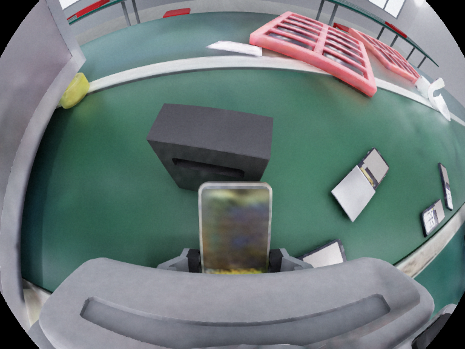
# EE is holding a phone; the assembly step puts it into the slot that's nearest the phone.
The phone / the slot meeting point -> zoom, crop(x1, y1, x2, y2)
crop(140, 110, 350, 320)
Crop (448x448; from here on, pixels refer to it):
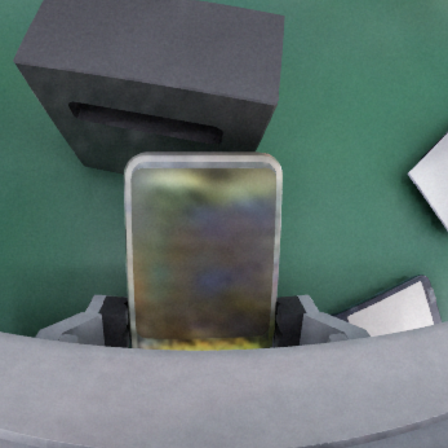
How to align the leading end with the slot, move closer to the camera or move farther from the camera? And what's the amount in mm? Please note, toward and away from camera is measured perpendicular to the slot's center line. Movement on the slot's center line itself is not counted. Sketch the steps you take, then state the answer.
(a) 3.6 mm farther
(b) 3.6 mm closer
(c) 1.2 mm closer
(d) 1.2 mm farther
Leading end at (203, 152), slot at (143, 123)
Gap along the axis ≈ 7.4 mm
Pushed straight in, it lands at (207, 133)
Its miss has a component of 4.0 px closer to the camera
Scale that way ≈ 1.12 px/mm
Offset = 4.0 / 1.12 = 3.6 mm
=> a
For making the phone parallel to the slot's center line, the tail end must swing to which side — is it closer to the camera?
Yes
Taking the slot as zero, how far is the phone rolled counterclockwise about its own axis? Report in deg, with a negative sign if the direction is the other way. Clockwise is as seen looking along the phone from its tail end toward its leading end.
-3
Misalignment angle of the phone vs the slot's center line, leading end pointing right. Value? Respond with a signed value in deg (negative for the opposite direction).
-13
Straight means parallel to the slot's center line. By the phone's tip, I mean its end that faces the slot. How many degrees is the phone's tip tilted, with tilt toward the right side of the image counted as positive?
-13°
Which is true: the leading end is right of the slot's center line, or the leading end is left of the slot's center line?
Right
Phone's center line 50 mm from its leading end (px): (202, 284)
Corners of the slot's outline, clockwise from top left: (65, 100), (224, 128), (220, 145), (75, 119)
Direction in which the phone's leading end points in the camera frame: [0.00, -1.00, -0.01]
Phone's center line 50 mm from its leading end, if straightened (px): (176, 293)
